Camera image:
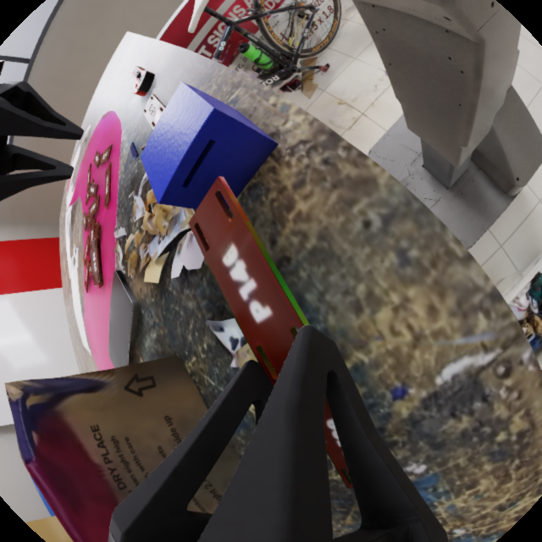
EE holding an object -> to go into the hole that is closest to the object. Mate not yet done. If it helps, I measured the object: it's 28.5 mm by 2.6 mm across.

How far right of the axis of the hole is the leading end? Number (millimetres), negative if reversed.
-6
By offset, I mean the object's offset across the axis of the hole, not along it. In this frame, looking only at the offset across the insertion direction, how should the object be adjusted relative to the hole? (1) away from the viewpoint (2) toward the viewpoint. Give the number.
1
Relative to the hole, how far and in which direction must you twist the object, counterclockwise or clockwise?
Twist it 7° clockwise.
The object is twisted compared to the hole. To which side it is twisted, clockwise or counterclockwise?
Counterclockwise
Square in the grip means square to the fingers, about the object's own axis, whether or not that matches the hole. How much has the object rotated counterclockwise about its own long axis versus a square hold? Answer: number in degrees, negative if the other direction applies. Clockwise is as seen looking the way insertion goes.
7
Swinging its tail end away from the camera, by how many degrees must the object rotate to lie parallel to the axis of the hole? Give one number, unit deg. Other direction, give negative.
-8
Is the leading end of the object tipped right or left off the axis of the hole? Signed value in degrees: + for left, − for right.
-4
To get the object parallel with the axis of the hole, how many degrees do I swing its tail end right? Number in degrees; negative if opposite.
4
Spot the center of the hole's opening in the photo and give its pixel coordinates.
(197, 164)
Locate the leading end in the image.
(204, 201)
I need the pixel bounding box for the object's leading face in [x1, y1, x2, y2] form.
[188, 176, 223, 222]
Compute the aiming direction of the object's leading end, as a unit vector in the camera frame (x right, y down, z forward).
[-0.48, -0.84, 0.23]
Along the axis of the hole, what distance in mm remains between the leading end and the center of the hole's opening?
26 mm
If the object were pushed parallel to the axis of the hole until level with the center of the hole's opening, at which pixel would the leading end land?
(184, 168)
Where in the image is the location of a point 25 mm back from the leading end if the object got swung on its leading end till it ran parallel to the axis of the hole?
(230, 243)
